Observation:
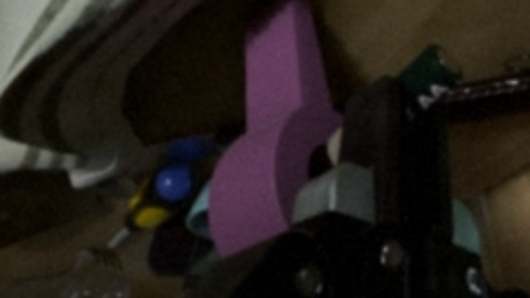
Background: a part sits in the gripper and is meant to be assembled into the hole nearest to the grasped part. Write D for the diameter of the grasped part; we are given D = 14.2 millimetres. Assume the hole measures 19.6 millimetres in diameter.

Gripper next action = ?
Swing the part's rear end 15 degrees down in the image and 4 degrees away from the camera, pivoting on its leading end. Move the part 3.6 mm down in the image. Then guide it straight in.
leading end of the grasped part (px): [341, 156]
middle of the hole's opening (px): [329, 174]
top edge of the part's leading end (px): [331, 138]
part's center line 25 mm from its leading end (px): [391, 111]
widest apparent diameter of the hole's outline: 66 px
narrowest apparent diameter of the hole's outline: 40 px
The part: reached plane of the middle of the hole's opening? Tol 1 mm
no
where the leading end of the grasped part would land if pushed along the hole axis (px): [328, 162]
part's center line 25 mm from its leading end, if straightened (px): [403, 130]
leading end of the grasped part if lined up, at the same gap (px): [342, 169]
